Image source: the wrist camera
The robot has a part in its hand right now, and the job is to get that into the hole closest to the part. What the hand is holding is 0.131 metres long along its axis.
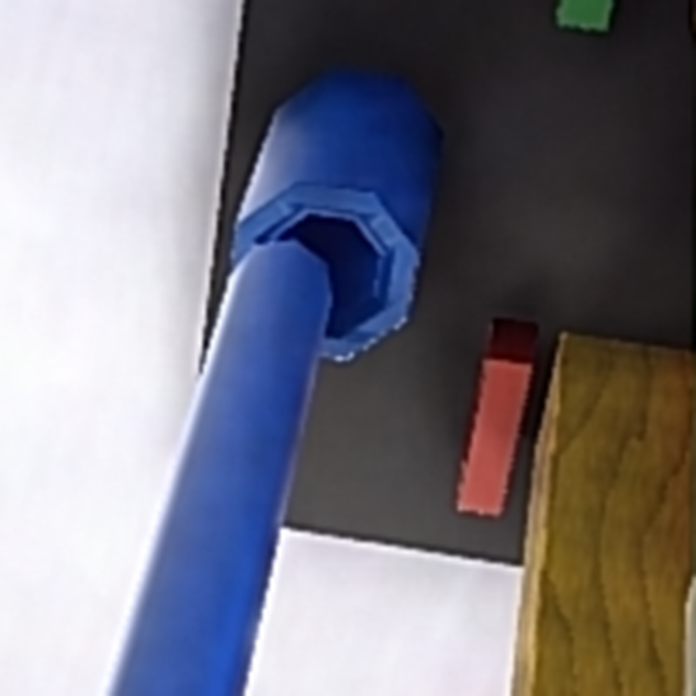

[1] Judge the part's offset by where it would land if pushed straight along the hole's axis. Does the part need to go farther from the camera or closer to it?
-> Farther from the camera, by 3.1 mm.
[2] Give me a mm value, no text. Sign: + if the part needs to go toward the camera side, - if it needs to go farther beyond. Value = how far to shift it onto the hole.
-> -3.1
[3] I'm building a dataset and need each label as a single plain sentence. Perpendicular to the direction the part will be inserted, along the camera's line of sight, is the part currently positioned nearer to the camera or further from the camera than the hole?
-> It is positioned nearer to the camera.
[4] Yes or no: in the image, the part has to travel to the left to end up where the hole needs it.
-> No
